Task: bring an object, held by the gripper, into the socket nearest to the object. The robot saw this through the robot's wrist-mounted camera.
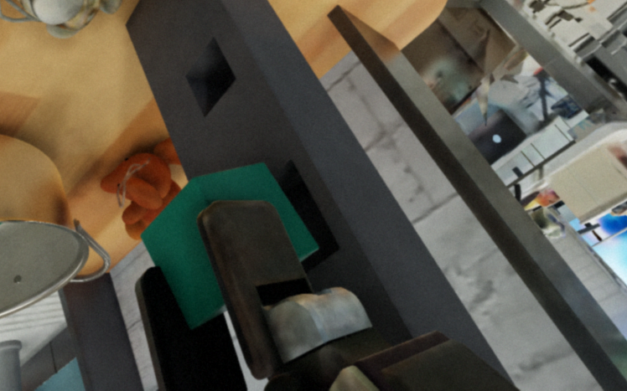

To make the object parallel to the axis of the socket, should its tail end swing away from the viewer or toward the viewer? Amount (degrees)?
5 degrees away

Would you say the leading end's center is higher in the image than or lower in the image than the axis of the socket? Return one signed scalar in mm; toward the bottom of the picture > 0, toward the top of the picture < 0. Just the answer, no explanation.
-1

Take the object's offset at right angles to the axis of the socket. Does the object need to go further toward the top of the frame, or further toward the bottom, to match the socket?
Further toward the bottom

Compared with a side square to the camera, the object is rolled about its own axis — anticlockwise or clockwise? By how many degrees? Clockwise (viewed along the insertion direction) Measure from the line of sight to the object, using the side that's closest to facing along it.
14 degrees anticlockwise

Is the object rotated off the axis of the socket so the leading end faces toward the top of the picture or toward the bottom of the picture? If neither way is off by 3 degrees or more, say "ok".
up

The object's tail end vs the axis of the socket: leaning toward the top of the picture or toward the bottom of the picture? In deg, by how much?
9 degrees down

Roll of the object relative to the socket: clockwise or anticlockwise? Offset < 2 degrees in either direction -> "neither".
neither

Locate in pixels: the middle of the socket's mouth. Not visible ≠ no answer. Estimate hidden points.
(283, 227)

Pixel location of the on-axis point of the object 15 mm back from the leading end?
(227, 241)

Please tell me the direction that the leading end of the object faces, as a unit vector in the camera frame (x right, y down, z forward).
[0.63, -0.07, 0.77]

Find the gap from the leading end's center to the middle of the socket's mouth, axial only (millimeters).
9

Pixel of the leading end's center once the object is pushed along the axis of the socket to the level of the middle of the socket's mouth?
(281, 226)
